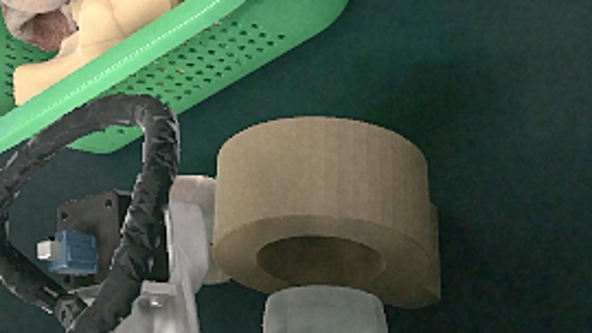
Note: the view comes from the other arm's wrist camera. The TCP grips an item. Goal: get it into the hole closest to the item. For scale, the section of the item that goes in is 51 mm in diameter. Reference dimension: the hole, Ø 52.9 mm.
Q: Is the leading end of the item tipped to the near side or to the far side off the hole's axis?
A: Near side

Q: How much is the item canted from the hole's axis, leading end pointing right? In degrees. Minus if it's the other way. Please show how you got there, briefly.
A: Leading end at (323, 303)
10 mm back along its center line: (324, 328)
If it were straight, that would be at (323, 327)
The difference has a component of 0.8 px right
At about 2.54 px/mm, that's 0.8 / 2.54 = 0.3 mm
Its back end leans asin(0.3 / 10) = 2° that way, so its leading end points left
Answer: -2

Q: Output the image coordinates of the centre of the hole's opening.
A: (320, 262)

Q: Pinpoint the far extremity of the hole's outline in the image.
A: (320, 286)

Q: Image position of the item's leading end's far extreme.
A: (323, 320)

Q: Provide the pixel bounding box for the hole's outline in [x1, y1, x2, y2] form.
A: [256, 235, 385, 287]

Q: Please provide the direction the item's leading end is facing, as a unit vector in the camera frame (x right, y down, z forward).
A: [0.07, -0.85, 0.52]

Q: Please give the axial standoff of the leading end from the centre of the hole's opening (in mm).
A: 19.1

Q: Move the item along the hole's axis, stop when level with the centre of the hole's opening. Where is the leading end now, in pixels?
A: (324, 259)
